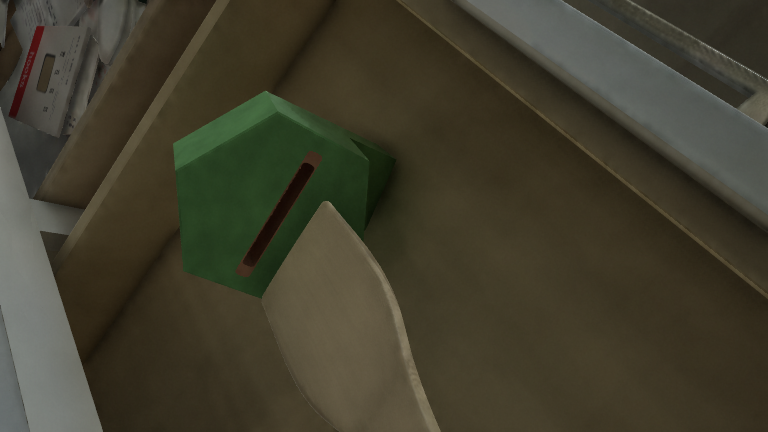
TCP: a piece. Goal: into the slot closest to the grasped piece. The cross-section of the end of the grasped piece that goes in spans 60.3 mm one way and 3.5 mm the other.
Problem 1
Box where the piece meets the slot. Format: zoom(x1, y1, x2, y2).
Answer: zoom(100, 2, 530, 432)
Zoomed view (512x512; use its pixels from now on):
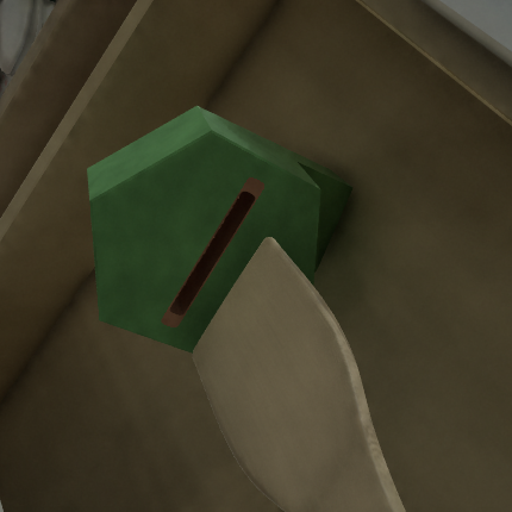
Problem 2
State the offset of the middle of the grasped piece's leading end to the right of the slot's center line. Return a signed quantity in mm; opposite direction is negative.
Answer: 1
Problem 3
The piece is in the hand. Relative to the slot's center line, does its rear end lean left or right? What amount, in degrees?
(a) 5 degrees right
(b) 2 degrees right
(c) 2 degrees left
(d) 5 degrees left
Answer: a
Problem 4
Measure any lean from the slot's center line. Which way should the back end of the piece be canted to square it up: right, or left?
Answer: It should be canted left.
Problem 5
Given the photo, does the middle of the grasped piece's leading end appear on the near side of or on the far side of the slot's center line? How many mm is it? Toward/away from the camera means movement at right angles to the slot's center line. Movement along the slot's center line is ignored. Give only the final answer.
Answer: Far side, 3 mm
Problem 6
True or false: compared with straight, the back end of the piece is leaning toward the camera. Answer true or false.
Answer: false
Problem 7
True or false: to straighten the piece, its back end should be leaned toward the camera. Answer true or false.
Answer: true
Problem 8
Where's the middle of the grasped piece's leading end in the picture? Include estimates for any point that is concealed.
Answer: [229, 294]
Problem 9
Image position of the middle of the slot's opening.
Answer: [211, 254]
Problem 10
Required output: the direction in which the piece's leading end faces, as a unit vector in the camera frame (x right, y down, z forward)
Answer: [-0.43, -0.49, 0.76]
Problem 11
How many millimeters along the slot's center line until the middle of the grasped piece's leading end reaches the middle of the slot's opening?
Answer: 30 mm
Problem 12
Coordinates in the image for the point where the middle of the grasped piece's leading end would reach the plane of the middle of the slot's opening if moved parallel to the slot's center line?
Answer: [215, 260]
